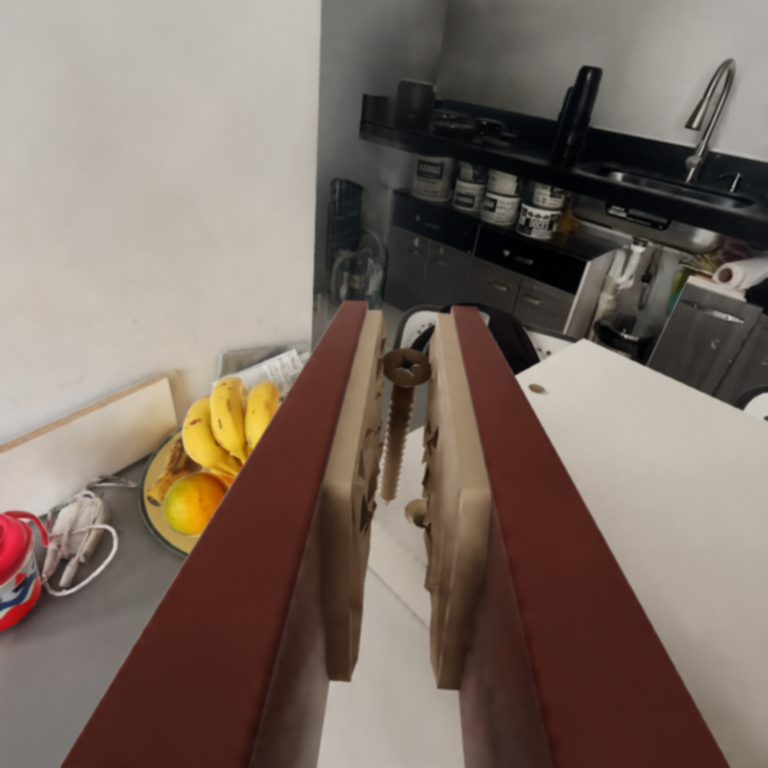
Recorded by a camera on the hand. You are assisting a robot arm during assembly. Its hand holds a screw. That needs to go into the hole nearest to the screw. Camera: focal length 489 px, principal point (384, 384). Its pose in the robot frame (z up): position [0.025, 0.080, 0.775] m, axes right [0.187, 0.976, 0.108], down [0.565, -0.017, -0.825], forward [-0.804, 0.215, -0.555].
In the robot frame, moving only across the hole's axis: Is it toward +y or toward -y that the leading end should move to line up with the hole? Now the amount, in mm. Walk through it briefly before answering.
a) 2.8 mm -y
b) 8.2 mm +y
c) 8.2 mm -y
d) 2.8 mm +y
Move to the right ≈ 7.4 mm, along [0.36, 0.93, 0.00]
Move further from the camera ≈ 3.6 mm, along [-0.93, 0.36, 0.00]
y: 7.4 × 0.93 + 3.6 × 0.36 = 8.2 mm
Answer: b
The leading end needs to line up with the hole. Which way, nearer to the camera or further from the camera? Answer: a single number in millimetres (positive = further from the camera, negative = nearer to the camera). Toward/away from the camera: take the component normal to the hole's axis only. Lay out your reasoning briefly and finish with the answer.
Leading end at (386, 506), hole at (423, 513)
Gap along the axis ≈ 3.7 mm
Pushed straight in, it lands at (384, 519)
Its miss has a component of 13.9 px nearer to the camera
Scale that way ≈ 3.92 px/mm
Offset = 13.9 / 3.92 = 3.5 mm
Answer: 3.5
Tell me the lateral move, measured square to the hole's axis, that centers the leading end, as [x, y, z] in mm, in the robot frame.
[-0.6, 8.2, 0.0]
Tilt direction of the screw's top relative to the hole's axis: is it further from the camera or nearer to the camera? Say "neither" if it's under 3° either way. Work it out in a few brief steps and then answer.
Leading end at (386, 506)
30 mm back along its center line: (402, 397)
If it were straight, that would be at (407, 374)
The difference has a component of 21.1 px nearer to the camera
At about 3.66 px/mm, that's 21.1 / 3.66 = 5.8 mm
Its top leans asin(5.8 / 30) = 11° that way, so its leading end points further from the camera
Answer: nearer
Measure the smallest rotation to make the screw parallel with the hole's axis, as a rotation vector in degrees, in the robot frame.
[-4, -10, 0]
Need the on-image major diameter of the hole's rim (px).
33
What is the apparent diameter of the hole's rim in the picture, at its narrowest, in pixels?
25
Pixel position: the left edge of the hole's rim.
(407, 510)
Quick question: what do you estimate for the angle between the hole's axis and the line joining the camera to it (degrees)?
43
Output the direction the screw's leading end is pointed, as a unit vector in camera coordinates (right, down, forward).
[-0.08, 0.71, 0.70]
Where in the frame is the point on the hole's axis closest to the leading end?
(426, 500)
